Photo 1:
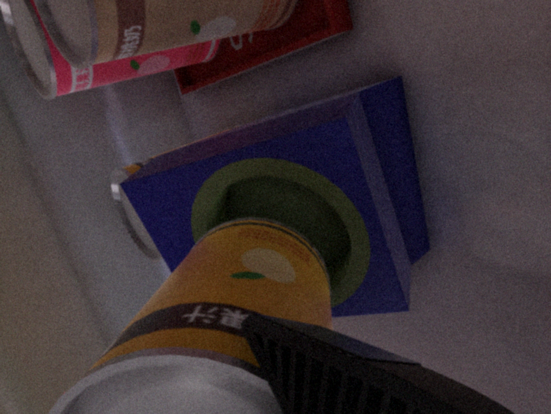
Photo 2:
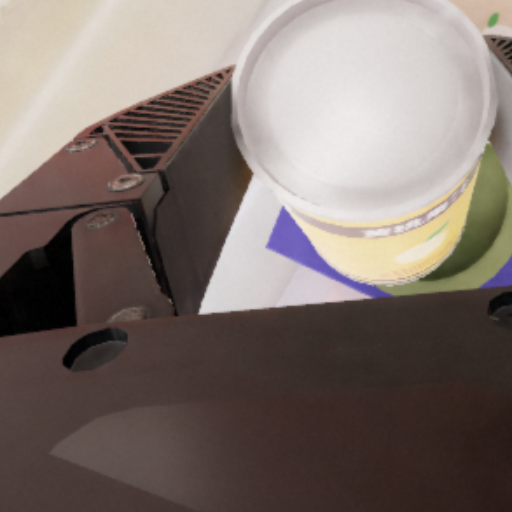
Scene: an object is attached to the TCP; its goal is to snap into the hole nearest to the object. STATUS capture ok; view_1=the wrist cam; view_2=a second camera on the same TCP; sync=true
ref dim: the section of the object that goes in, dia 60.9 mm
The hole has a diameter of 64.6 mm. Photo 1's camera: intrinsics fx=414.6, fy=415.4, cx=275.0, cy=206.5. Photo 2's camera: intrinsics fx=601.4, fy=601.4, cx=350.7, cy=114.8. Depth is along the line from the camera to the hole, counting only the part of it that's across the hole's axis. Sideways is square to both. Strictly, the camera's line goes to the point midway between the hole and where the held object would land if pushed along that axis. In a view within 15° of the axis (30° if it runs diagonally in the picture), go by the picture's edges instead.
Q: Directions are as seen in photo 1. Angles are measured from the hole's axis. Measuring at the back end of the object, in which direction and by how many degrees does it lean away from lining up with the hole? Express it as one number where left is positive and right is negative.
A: -3.9°
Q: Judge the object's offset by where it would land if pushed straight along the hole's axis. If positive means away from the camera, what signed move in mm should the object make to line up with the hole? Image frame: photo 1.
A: -10.1 mm
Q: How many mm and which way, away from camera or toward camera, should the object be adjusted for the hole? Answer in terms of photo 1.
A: 10.1 mm toward the camera.
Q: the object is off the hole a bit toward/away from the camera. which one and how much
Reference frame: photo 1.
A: away, 10.1 mm
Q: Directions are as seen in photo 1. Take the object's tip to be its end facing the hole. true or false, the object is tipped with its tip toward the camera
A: false
